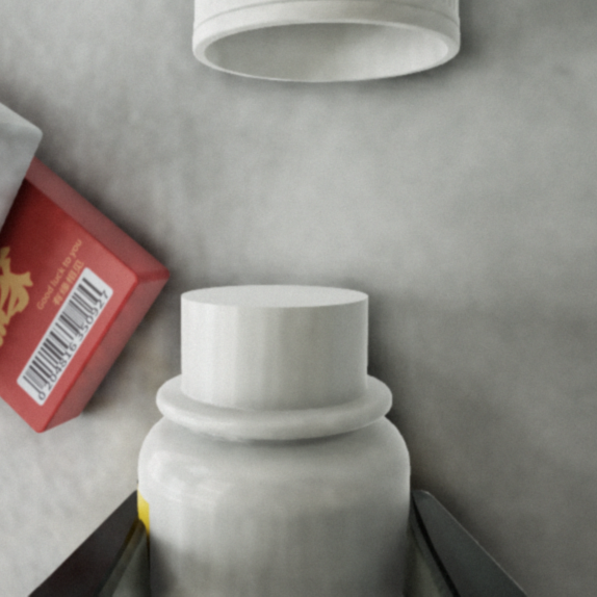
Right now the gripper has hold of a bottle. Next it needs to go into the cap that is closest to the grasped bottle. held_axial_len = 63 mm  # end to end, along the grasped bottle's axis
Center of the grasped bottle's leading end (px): (274, 294)
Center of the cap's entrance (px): (324, 56)
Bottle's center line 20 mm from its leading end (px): (274, 440)
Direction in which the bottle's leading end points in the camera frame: [0.00, -1.00, -0.07]
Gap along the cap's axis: 30.3 mm
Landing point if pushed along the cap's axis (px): (275, 63)
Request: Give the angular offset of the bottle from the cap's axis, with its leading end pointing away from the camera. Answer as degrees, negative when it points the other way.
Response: 0
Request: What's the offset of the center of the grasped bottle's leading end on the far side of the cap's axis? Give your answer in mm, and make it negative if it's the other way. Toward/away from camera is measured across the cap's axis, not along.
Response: 3.8
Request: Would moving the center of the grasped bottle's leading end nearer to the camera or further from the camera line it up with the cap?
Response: Nearer
